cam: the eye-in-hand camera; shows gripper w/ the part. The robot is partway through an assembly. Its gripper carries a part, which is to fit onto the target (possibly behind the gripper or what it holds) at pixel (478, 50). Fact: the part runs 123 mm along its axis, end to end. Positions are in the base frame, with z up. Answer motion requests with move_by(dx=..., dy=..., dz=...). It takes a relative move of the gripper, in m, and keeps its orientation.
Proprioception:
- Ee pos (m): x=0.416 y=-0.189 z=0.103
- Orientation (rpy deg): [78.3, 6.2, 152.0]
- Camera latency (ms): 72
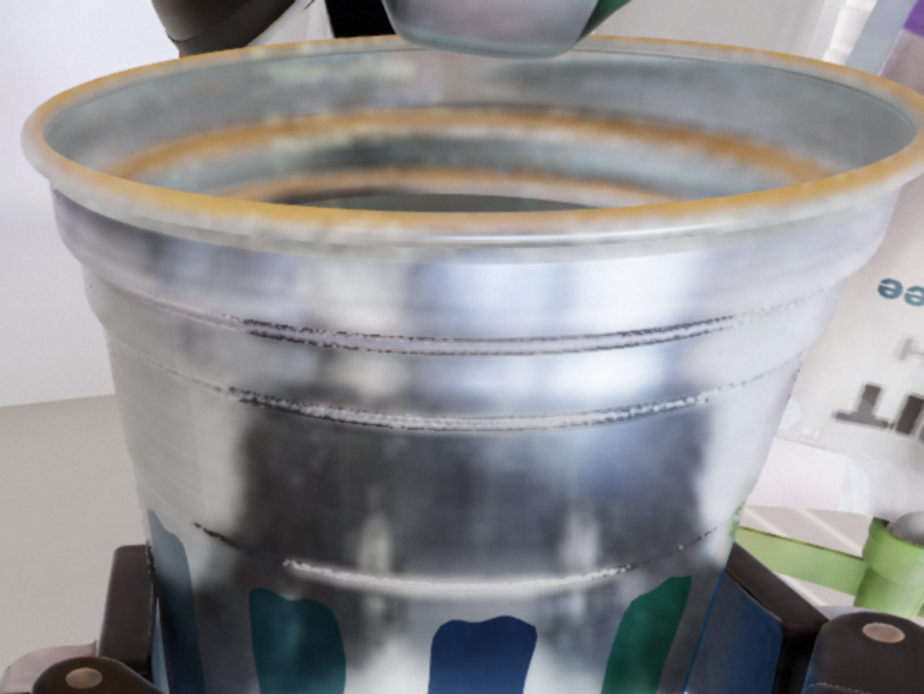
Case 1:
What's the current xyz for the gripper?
x=0.416 y=-0.189 z=0.103
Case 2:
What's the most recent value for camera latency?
72 ms
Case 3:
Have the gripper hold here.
move_by(dx=0.000, dy=0.000, dz=0.000)
